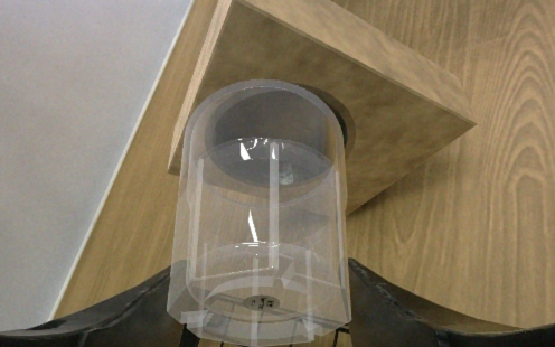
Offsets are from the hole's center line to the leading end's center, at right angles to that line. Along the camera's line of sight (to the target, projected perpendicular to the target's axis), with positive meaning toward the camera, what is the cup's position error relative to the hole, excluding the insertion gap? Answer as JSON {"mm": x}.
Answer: {"mm": 25}

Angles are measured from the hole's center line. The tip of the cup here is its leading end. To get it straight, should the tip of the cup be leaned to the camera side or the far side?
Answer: Lean it 11° to the camera side.

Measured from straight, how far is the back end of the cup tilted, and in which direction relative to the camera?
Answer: 11°, toward the camera

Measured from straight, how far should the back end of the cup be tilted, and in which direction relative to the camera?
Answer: 11°, away from the camera

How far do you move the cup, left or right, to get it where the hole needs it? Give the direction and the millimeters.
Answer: 9 mm right
